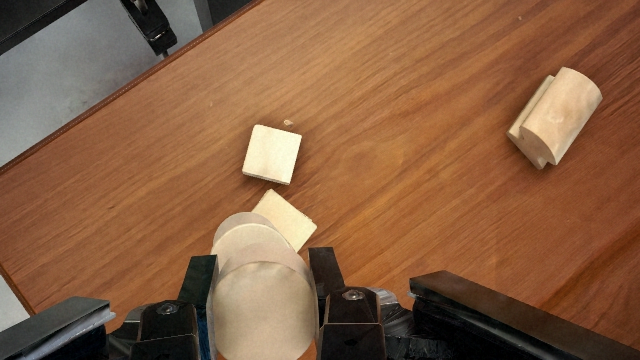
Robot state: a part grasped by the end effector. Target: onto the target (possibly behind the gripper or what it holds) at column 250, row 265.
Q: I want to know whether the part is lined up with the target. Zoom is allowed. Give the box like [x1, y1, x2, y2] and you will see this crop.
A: [150, 140, 370, 360]
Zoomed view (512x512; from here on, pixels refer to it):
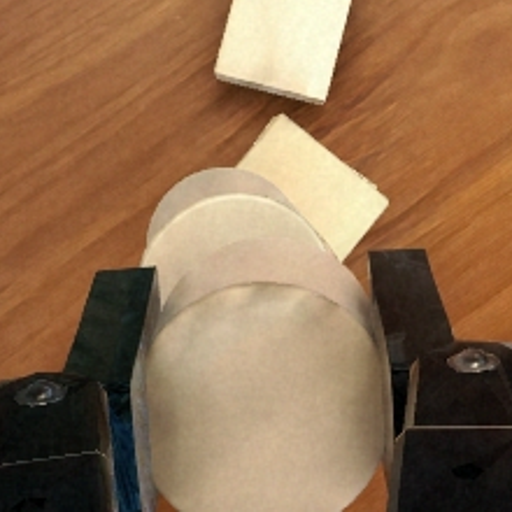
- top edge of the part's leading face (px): [268, 235]

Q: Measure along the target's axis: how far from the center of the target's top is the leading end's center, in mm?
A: Can't tell exactly from nearly end-on: about 15 to 38 mm. A side view would help.
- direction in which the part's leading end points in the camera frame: [-0.08, -0.07, 0.99]

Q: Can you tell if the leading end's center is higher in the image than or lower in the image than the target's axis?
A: lower

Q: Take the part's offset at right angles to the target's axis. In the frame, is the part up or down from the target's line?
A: It's down from the line in the frame.
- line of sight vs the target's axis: 2°
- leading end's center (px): [267, 346]
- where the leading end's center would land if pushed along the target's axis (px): [267, 334]
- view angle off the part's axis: 14°

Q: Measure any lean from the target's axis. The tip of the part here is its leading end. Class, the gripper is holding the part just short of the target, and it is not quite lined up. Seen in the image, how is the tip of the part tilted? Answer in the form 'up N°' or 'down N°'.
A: up 9°
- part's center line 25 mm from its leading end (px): [266, 398]

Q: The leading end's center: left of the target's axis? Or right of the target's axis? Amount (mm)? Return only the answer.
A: right, 4.7 mm
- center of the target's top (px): [234, 291]
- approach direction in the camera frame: [-0.09, 0.09, 0.99]
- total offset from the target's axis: 7.8 mm
